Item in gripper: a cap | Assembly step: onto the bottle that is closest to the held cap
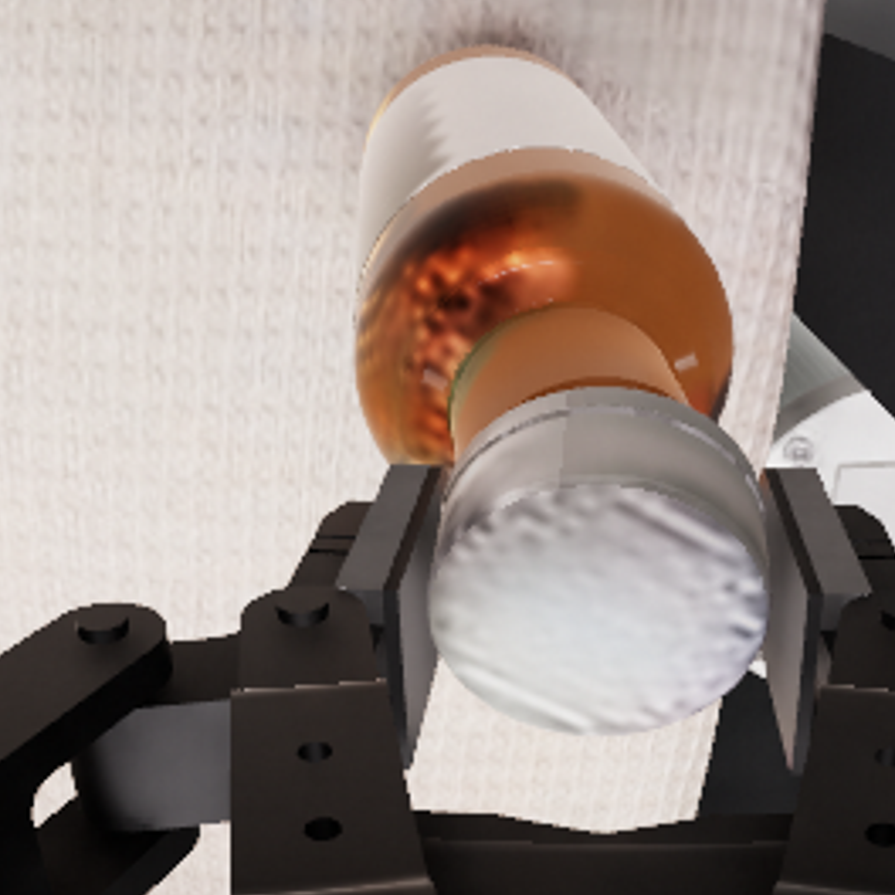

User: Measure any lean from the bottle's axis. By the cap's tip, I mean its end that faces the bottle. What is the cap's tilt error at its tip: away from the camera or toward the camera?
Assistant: The tip is off by 2° toward the camera.
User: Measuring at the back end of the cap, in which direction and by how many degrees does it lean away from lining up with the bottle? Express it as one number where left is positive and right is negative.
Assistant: +13°
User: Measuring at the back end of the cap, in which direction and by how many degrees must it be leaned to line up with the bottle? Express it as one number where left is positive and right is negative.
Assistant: -13°
